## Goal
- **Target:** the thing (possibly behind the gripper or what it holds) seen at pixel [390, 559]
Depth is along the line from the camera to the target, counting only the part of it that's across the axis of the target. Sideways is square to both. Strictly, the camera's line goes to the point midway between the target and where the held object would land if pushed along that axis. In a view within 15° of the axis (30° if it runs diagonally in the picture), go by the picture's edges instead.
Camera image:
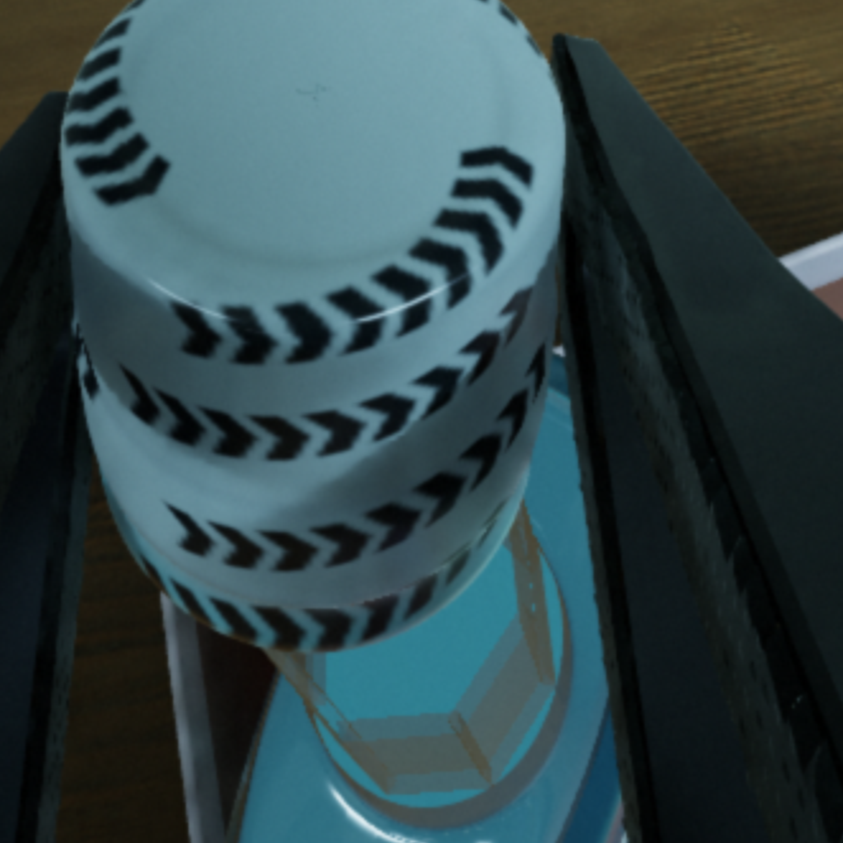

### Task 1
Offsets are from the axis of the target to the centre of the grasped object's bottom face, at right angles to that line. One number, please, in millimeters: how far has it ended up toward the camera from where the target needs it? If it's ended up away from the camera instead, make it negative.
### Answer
-2.1 mm
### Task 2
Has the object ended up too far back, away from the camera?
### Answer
Yes
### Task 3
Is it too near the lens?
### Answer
No
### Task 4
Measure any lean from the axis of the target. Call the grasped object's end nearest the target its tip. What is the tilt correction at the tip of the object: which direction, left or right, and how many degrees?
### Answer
Right, 15°
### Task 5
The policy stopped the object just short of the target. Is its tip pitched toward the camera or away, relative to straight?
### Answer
Its tip is pitched toward the camera.
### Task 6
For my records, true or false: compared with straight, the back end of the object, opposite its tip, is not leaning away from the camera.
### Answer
False
